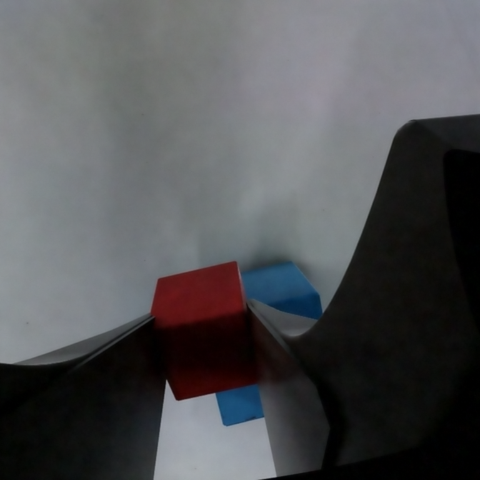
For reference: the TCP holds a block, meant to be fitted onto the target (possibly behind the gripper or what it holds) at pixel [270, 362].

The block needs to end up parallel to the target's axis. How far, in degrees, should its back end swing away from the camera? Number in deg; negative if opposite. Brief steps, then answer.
If it were straight, the block would be seen about 21° from end-on
It's seen about 36° from end-on
Its back end leans 36 - 21 = 15° farther from the camera, so its leading end points closer to the camera
Answer: -15

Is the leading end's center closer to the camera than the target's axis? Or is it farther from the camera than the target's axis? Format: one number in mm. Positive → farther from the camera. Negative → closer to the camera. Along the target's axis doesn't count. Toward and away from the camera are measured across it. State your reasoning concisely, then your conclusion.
Leading end at (207, 302), target at (270, 362)
Gap along the axis ≈ 7.0 mm
Pushed straight on, it lands at (207, 295)
Its miss has a component of 77.8 px closer to the camera
Scale that way ≈ 2.34 px/mm
Offset = 77.8 / 2.34 = 33.2 mm
Answer: -33.2

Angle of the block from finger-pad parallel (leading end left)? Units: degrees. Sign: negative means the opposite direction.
-1

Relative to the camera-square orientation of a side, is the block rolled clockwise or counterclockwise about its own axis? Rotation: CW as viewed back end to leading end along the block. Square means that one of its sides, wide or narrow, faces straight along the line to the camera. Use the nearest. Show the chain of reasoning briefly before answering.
Across its leading end, its midline runs from (169, 310) to (245, 293)
Square to the camera, that would run from (168, 302) to (246, 302)
So it's rolled about 15° counterclockwise
Answer: counterclockwise

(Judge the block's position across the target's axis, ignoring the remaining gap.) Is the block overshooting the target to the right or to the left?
left

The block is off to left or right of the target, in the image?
Left

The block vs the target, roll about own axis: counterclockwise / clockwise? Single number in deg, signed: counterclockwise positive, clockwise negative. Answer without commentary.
+2

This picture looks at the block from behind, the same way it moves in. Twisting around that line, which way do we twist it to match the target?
Clockwise.

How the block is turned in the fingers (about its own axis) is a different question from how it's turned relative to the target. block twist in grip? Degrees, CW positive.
-9°
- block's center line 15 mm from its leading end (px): (207, 329)
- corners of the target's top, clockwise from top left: (196, 321), (320, 292), (338, 401), (223, 428)
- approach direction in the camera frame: [-0.08, -0.20, 0.98]
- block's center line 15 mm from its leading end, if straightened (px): (207, 319)
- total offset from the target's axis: 38.5 mm
